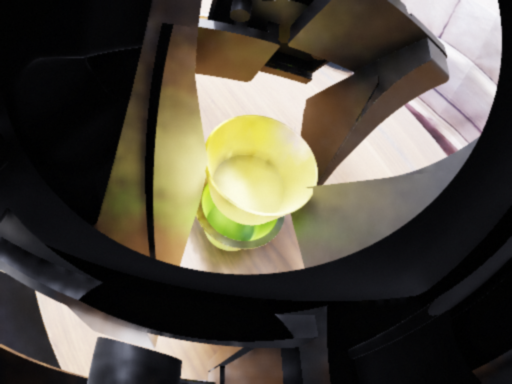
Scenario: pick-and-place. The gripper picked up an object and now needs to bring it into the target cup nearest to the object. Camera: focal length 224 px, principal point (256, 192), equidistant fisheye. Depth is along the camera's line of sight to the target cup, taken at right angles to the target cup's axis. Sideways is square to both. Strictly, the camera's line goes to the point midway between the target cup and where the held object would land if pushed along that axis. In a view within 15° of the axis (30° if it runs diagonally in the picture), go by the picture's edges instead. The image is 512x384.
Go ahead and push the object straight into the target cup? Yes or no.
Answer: No. Swing the object's top 7° away from the viewer, pivoting on its lower end. Then guide it straight in.
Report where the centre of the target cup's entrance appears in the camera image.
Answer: (241, 202)
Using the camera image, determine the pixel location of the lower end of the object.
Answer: (249, 186)
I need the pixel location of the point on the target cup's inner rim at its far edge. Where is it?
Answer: (255, 175)
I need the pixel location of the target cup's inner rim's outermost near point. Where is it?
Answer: (224, 235)
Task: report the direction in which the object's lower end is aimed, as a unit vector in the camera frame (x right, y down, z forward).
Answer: [-0.26, 0.42, 0.87]
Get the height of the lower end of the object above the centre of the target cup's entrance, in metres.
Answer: 0.0170 m
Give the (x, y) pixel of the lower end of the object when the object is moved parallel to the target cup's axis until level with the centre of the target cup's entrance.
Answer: (241, 202)
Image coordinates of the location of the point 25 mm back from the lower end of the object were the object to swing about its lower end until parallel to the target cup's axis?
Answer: (264, 157)
